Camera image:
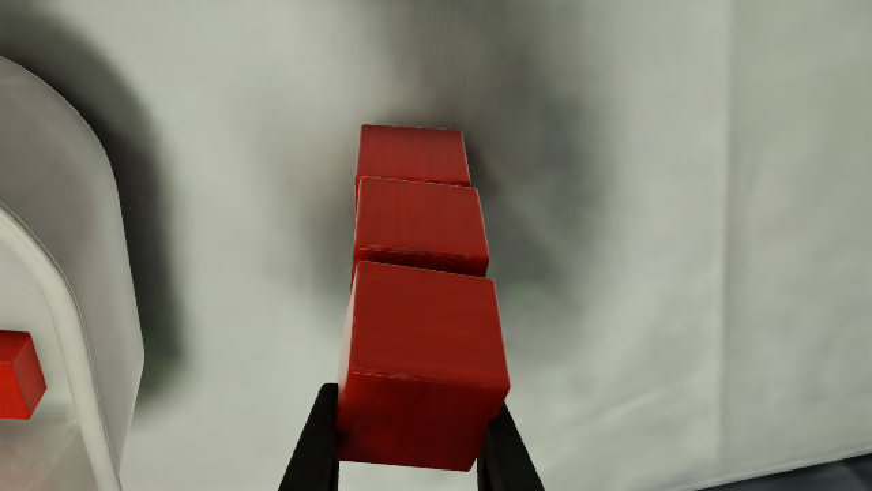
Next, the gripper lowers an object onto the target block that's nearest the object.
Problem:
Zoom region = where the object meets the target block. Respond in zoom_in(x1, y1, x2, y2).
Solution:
zoom_in(250, 161, 580, 491)
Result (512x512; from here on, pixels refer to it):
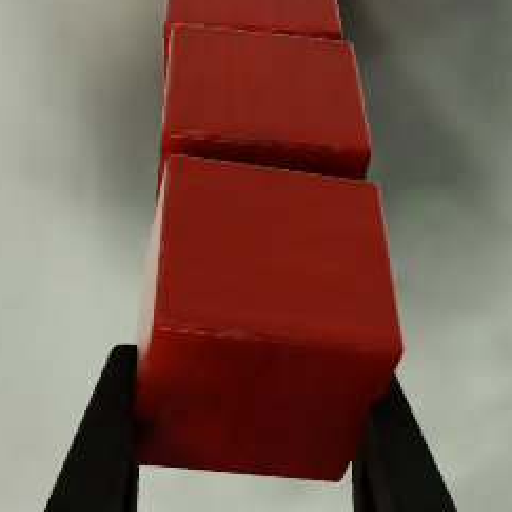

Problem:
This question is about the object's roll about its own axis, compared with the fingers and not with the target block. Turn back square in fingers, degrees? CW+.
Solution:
-9.9°

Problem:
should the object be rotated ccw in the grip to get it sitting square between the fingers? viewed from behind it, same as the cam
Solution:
yes

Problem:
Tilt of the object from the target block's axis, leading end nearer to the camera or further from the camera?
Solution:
nearer

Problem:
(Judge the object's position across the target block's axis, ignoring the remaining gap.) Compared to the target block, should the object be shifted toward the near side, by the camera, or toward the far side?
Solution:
Toward the near side, 1.6 mm.

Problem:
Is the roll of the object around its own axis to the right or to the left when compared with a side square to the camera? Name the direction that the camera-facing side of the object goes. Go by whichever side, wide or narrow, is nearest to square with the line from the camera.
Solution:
right

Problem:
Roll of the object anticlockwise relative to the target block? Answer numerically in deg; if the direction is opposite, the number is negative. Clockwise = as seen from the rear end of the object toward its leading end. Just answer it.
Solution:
-4.1

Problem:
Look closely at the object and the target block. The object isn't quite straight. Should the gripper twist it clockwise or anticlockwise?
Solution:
anticlockwise
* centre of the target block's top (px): [255, 220]
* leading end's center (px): [254, 239]
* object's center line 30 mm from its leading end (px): [256, 406]
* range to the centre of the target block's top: 15.4 cm
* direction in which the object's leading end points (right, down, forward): [-0.04, -0.65, 0.76]
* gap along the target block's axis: 2.6 mm
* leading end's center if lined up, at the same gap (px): [256, 231]
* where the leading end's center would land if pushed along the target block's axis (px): [254, 227]
